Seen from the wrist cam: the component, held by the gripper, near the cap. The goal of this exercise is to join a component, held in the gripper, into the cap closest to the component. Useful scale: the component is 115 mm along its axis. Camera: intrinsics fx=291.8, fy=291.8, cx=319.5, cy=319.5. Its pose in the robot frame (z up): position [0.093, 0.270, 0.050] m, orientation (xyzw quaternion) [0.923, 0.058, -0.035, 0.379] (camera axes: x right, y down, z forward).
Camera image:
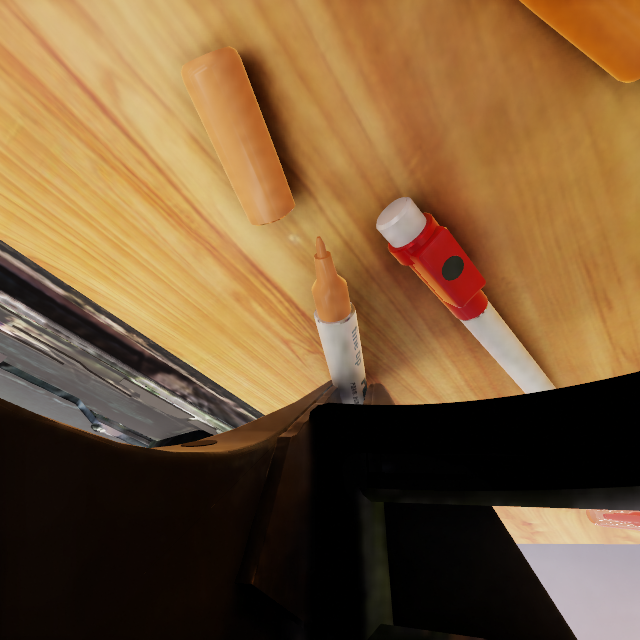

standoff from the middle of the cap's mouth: 6.7 mm
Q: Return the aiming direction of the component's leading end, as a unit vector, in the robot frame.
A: [-0.28, 0.96, -0.03]
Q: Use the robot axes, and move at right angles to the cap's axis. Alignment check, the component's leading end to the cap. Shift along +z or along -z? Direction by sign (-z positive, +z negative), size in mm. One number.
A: 4.9
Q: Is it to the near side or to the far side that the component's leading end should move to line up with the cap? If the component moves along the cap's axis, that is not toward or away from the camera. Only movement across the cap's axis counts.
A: far side
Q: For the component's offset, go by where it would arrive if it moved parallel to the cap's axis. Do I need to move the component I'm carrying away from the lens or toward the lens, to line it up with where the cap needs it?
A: I need to move it away from the lens.
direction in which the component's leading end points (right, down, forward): [-0.19, -0.74, -0.65]
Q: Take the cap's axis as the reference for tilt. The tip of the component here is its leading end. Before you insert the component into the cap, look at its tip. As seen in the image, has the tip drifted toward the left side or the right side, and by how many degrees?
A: The right side, 6 degrees
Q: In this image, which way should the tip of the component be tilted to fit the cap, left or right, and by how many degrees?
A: Left, 6 degrees
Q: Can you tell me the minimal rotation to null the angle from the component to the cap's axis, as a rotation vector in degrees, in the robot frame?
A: [2, 1, 6]
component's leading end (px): [318, 237]
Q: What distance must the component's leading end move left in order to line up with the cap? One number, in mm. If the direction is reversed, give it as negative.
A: 8.8
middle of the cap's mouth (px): [272, 213]
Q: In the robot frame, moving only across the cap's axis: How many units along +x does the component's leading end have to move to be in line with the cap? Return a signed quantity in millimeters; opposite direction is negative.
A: -10.2
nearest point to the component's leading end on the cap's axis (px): [282, 237]
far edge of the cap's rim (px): [270, 206]
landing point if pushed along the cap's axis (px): [310, 211]
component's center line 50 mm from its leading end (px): [345, 365]
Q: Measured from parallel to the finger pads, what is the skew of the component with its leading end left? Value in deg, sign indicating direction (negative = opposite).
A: 0
